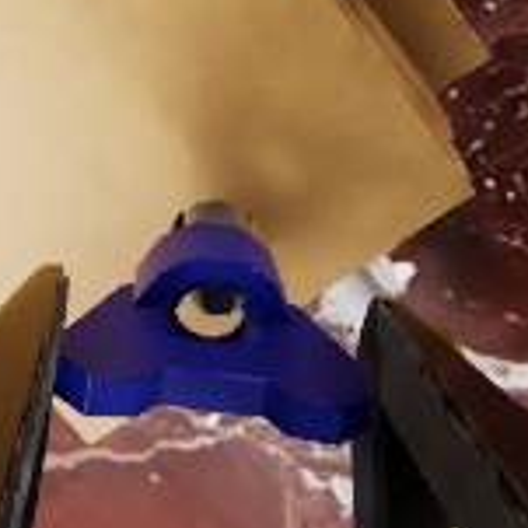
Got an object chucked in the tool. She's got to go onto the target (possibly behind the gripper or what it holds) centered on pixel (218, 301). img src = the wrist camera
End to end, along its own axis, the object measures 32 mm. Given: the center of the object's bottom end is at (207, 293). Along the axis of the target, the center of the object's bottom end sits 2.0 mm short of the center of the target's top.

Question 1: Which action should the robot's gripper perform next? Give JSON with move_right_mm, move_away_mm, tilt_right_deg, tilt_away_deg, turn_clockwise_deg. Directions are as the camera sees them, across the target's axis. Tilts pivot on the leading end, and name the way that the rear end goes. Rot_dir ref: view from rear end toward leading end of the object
{"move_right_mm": 1.5, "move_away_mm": 2.7, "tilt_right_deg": 0, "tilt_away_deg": 9, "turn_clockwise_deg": 0}

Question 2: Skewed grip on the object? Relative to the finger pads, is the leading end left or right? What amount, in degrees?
Right, 0.5 degrees
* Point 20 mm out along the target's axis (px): (224, 392)
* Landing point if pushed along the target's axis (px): (206, 285)
